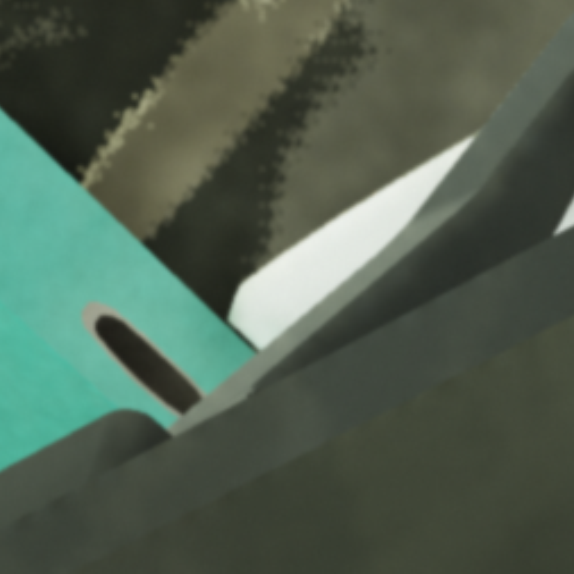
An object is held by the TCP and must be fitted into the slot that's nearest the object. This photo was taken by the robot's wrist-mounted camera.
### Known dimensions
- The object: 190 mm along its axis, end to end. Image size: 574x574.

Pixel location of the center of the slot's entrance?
x=151, y=369
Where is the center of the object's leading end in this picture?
x=247, y=338
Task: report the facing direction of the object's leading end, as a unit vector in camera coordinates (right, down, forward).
[-0.79, 0.48, 0.38]
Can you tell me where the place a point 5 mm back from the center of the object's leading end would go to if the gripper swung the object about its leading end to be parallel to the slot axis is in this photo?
x=279, y=332
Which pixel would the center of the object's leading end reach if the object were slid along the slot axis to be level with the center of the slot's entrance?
x=229, y=341
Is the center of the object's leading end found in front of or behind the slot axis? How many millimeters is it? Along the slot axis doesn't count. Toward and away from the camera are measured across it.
Behind, 10.0 mm
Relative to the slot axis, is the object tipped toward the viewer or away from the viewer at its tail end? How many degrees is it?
Away, 13.7°
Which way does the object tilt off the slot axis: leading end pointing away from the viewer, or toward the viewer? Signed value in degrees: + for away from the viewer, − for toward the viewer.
-13.7
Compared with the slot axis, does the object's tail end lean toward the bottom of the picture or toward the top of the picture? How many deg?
Up, 16.3°
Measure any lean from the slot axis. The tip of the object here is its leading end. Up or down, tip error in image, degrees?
Down 16.3°
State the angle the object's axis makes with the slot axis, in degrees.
21.1°
